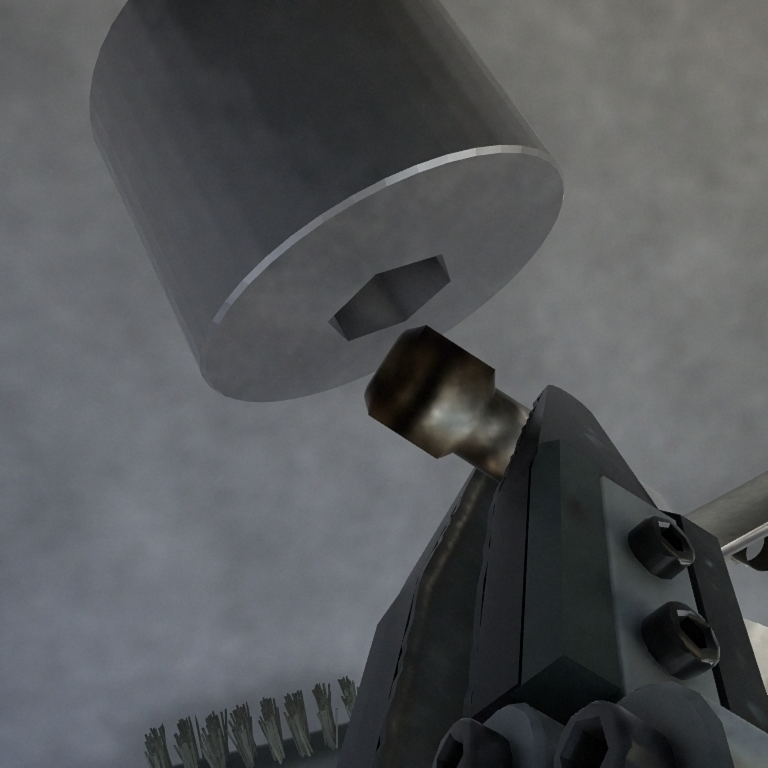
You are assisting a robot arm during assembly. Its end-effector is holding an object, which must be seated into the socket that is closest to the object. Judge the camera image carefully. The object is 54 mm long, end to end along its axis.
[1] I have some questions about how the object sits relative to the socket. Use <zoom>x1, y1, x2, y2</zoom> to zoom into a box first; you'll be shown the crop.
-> <zoom>130, 150, 550, 570</zoom>
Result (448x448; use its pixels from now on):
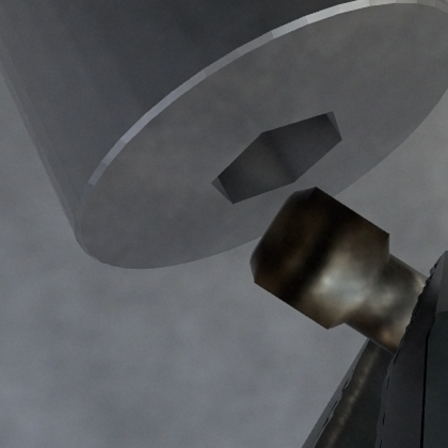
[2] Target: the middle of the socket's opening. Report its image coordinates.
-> (279, 160)
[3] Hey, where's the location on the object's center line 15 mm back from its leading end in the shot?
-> (357, 282)
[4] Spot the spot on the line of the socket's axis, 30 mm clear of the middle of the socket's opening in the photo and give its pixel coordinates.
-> (386, 343)
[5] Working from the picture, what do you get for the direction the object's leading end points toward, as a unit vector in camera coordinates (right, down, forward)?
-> [-0.84, -0.54, -0.03]
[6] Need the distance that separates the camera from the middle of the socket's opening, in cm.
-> 9.7 cm
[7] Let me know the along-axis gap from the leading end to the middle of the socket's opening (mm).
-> 7.5 mm
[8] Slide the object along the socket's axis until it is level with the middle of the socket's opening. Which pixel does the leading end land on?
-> (245, 182)
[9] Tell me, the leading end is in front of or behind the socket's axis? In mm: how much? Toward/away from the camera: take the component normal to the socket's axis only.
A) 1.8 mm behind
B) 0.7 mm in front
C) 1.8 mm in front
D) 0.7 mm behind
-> D
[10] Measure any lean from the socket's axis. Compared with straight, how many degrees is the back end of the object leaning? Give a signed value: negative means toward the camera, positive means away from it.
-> +18.7°
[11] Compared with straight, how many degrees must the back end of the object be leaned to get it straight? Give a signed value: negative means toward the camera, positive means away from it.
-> -18.7°
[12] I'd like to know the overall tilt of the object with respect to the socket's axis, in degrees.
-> 32.7 degrees
